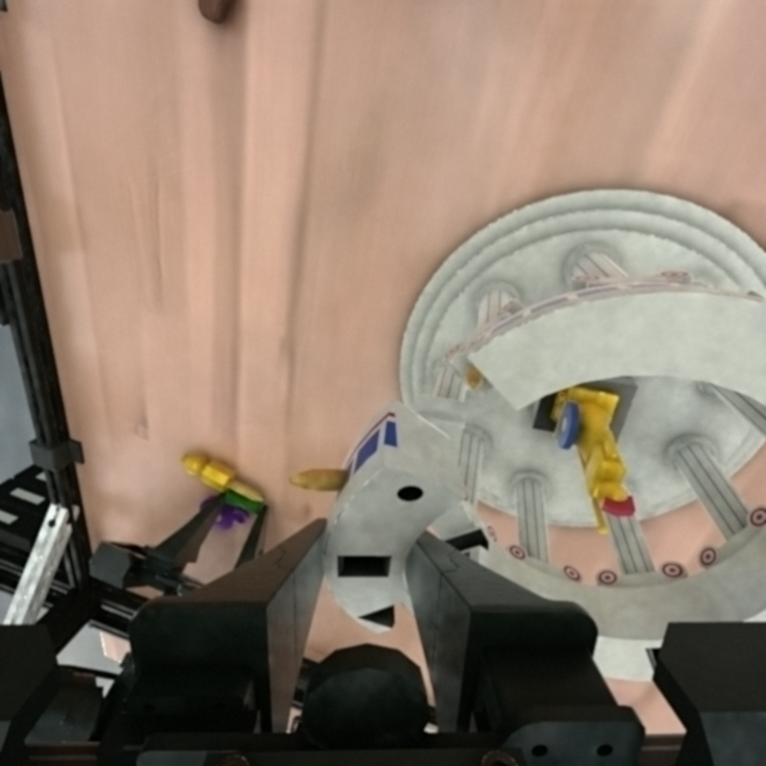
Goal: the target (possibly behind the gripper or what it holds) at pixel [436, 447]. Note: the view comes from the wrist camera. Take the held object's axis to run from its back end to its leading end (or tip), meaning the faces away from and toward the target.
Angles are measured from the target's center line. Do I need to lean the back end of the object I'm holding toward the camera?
Yes.
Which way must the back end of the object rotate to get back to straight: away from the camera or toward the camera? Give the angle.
Toward the camera, 12°
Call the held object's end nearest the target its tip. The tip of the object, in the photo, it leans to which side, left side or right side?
left
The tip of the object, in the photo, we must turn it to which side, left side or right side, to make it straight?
right
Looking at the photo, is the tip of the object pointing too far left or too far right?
It's pointing too far left.
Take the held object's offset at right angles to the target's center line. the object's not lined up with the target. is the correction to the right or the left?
to the right
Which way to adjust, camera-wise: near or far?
Near.
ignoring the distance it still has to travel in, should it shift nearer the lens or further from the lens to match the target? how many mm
nearer the lens, 3.3 mm
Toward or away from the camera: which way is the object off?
Away from the camera
